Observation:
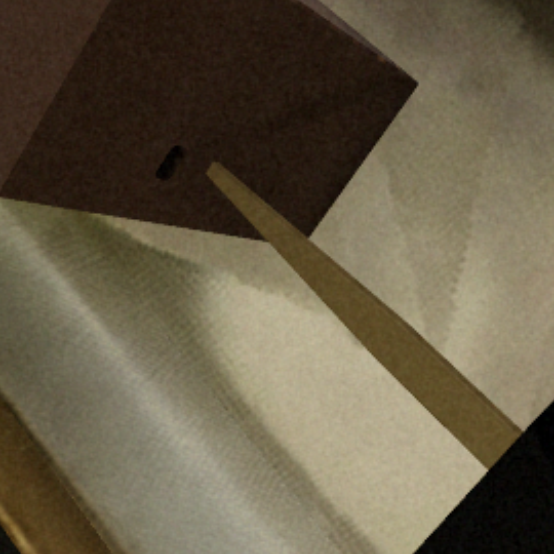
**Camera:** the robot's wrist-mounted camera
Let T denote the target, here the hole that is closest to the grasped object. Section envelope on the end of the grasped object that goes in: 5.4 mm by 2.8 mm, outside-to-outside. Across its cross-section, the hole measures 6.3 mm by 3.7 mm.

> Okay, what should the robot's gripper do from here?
Shift the grasped object 3.9 mm toward the bottom of the picture and 3.0 mm to the near side. Then slide it straight in.
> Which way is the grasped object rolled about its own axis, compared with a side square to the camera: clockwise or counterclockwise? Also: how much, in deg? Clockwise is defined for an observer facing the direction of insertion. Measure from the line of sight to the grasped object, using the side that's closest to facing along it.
Counterclockwise, 19°
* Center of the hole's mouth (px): [171, 163]
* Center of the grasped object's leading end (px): [212, 168]
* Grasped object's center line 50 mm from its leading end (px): [430, 377]
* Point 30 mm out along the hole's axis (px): [297, 283]
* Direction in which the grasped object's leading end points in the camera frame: [-0.71, -0.67, 0.23]
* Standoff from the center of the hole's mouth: 4.0 mm
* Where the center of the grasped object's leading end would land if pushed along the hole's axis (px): [196, 153]
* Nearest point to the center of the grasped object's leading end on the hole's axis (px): [187, 178]
